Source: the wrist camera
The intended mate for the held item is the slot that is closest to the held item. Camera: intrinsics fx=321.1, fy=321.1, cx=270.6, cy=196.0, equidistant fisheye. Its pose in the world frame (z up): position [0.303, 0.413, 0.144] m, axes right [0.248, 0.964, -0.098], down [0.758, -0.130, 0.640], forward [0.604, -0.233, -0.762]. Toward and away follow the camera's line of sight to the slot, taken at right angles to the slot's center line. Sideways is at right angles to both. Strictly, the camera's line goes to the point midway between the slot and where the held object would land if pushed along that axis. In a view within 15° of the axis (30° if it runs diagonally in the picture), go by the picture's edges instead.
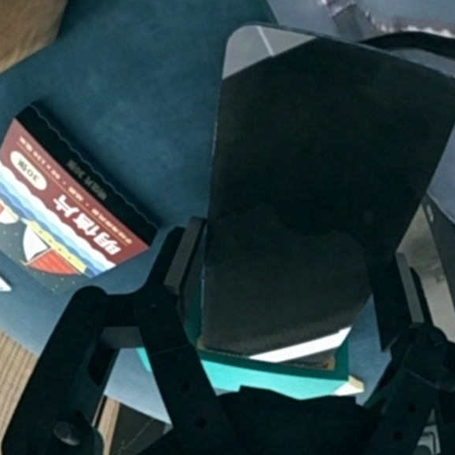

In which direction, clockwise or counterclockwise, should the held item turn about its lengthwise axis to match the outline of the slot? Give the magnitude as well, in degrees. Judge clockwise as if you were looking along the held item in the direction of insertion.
0 deg
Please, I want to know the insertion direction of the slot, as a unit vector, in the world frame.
[0.91, -0.42, 0.00]
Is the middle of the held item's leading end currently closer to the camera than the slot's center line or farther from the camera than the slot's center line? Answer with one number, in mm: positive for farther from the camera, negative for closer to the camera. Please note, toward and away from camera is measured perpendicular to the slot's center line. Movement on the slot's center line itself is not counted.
-2.6
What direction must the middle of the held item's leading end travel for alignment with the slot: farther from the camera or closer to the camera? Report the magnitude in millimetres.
2.6 mm farther
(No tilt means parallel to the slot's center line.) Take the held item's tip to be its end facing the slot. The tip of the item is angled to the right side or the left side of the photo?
It is angled to the right side.
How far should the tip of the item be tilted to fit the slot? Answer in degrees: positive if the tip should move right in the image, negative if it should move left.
-3°
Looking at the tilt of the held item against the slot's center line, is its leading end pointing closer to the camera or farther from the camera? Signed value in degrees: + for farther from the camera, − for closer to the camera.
-7
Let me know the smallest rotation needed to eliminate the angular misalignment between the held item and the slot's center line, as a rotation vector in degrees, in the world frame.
[3, 7, -1]
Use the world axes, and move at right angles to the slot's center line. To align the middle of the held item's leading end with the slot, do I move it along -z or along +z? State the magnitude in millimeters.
2.1 mm -z
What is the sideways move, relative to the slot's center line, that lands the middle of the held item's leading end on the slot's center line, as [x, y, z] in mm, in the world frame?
[0.9, 1.9, -2.1]
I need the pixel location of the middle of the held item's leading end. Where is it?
[264, 354]
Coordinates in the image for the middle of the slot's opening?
[267, 353]
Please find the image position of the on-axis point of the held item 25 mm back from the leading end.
[271, 333]
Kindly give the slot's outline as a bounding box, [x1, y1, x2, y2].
[202, 334, 328, 368]
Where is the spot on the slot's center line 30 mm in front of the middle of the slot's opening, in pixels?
[277, 333]
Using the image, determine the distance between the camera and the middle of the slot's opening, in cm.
19.7 cm
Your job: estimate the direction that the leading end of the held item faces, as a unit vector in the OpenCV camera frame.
[-0.18, 0.82, 0.54]
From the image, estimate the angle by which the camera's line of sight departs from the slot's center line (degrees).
23
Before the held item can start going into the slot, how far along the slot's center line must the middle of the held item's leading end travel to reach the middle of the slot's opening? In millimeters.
2.4 mm
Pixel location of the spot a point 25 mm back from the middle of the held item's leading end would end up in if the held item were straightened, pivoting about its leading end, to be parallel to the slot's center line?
[272, 338]
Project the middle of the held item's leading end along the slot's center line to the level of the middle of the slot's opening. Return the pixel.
[263, 356]
